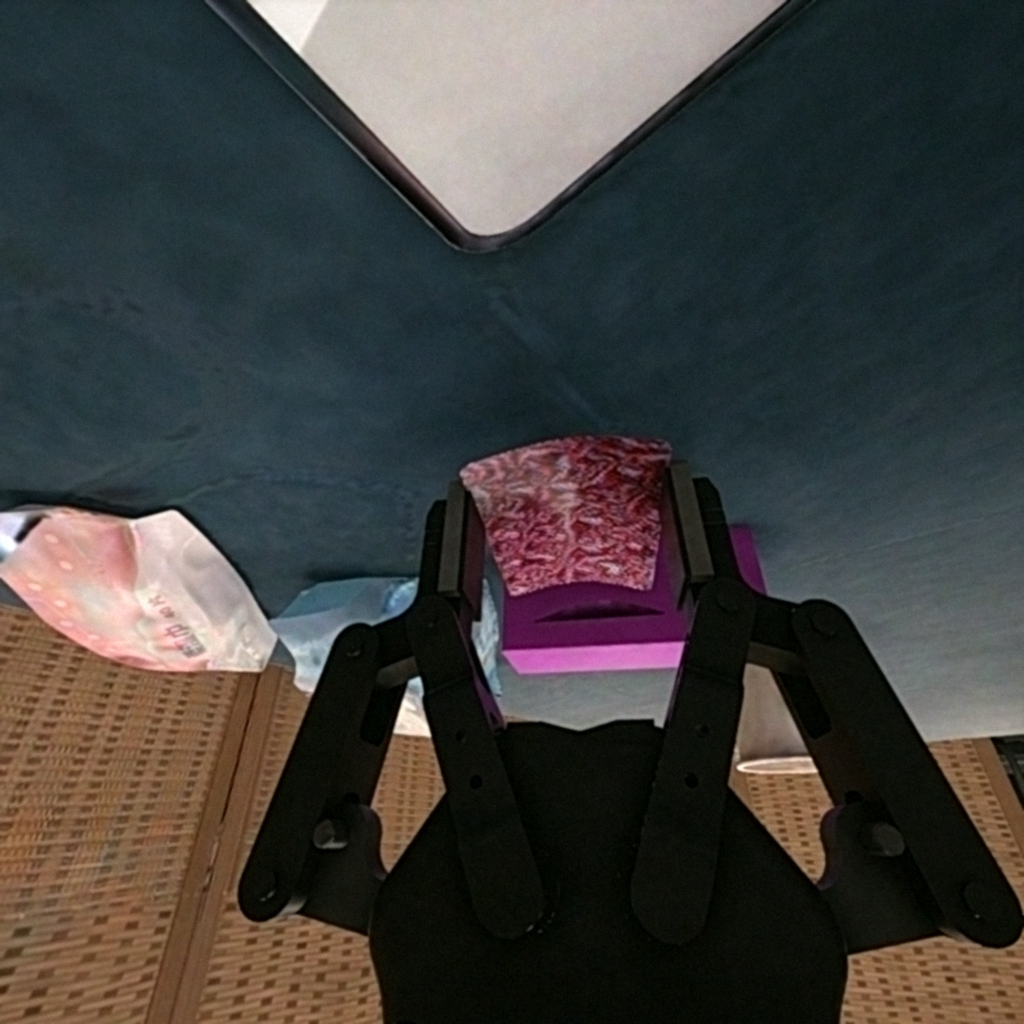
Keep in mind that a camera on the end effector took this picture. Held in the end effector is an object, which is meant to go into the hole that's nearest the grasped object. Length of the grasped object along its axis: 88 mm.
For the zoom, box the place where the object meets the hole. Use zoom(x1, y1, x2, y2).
zoom(500, 400, 760, 660)
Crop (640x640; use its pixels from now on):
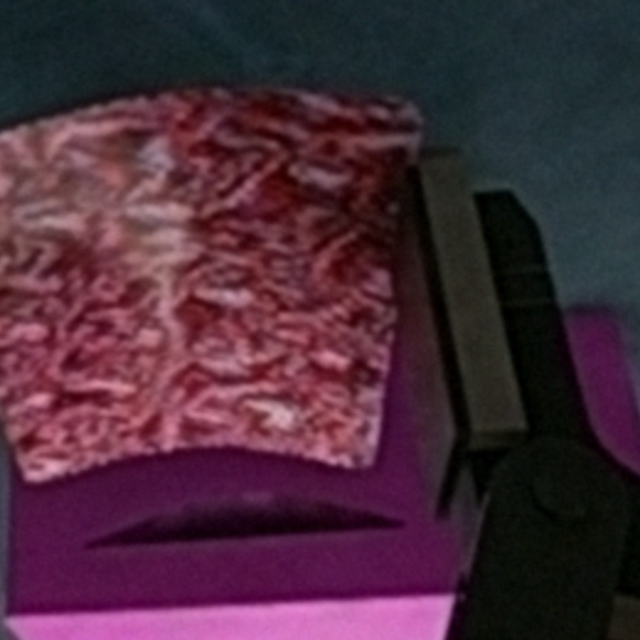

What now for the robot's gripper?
Tilt the object's back end 4 degrees left, pivoting on its leading end. Shift the object 4.7 mm right and 1.4 mm farther from the camera. Then push it straight in.
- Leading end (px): (196, 460)
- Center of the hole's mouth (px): (239, 515)
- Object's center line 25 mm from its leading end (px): (187, 389)
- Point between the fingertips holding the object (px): (166, 235)
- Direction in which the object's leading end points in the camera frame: [0.16, 0.54, 0.82]
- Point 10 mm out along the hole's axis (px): (234, 495)
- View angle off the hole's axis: 22 degrees
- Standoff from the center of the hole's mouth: 30.9 mm
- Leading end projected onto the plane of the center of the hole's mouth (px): (216, 528)
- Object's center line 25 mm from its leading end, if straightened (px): (176, 392)
